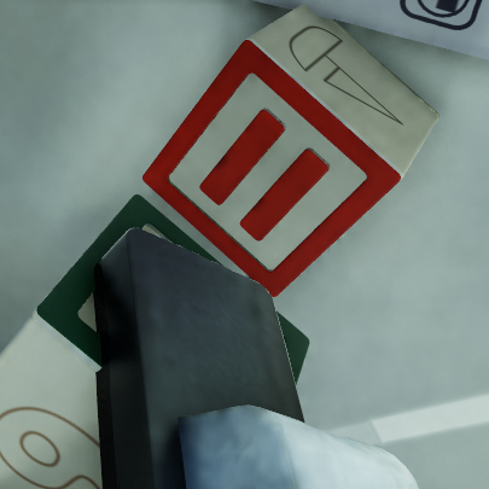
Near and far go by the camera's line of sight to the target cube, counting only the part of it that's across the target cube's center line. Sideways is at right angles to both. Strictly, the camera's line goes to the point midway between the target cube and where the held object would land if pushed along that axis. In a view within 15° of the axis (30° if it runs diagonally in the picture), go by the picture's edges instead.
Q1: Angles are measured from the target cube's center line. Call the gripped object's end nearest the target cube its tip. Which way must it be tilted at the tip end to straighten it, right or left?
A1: right

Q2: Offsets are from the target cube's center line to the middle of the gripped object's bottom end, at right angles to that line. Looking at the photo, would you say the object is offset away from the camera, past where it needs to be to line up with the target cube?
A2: Yes

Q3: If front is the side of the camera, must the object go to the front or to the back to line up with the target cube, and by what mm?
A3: To the front, 14 mm.

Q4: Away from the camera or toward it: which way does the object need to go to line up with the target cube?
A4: toward
